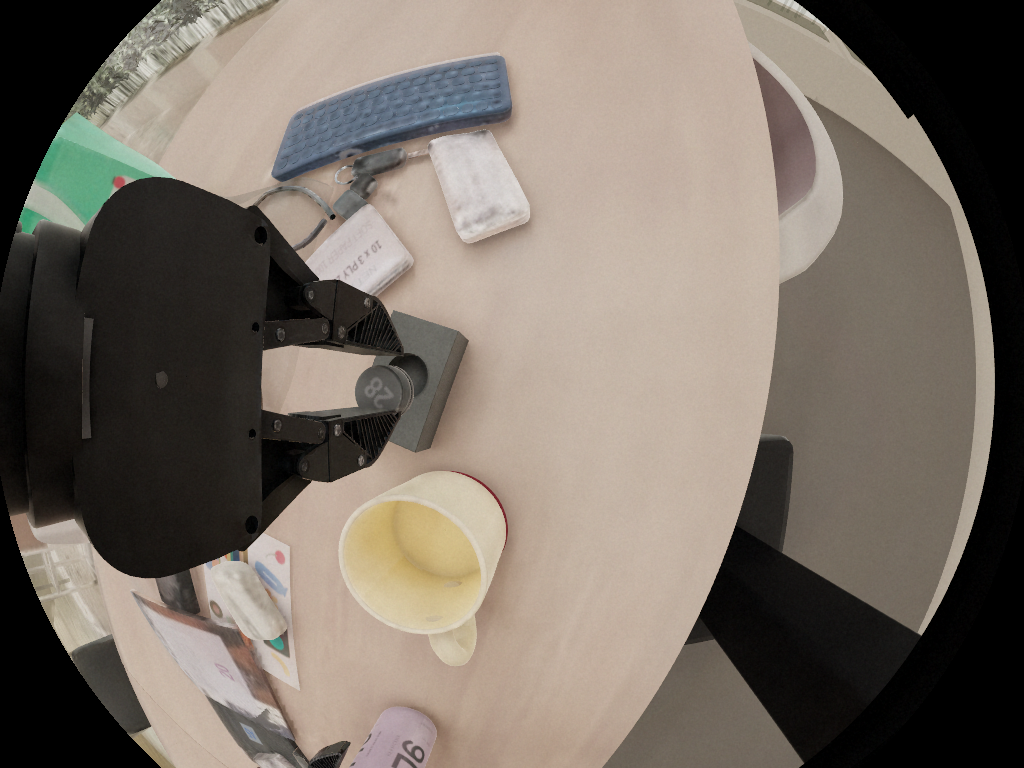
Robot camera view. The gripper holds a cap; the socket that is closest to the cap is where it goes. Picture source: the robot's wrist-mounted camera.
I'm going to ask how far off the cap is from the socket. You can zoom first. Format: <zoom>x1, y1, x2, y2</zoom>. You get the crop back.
<zoom>330, 340, 490, 500</zoom>
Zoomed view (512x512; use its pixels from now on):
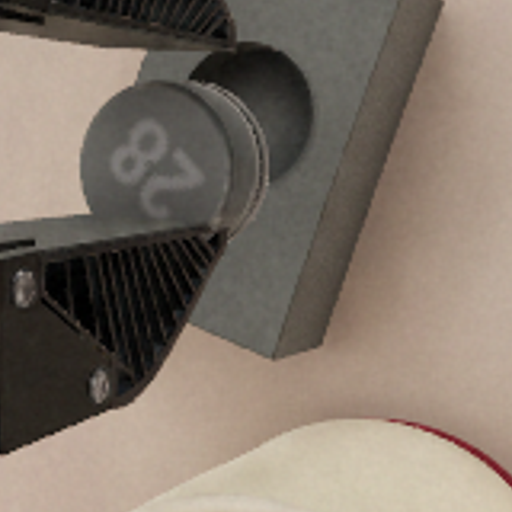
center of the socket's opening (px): x=243, y=115
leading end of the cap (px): x=191, y=166
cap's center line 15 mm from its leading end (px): x=157, y=168
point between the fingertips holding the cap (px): x=169, y=166
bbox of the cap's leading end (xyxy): [118, 82, 269, 250]
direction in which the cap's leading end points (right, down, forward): [0.07, 0.00, 1.00]
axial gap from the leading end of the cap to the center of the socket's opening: 42.0 mm
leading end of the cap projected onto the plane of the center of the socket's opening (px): x=271, y=177
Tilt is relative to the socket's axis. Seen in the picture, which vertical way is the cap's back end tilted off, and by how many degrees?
Down, 4.0°
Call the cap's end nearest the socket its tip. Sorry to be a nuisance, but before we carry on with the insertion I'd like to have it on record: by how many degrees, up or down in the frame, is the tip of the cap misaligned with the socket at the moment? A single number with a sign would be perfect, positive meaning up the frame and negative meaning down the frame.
+4.0°
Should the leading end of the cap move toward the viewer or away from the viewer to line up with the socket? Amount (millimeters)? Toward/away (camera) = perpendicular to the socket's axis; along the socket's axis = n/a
away, 9.4 mm
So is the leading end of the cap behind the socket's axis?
no
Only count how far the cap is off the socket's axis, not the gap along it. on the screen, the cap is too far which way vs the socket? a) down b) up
a
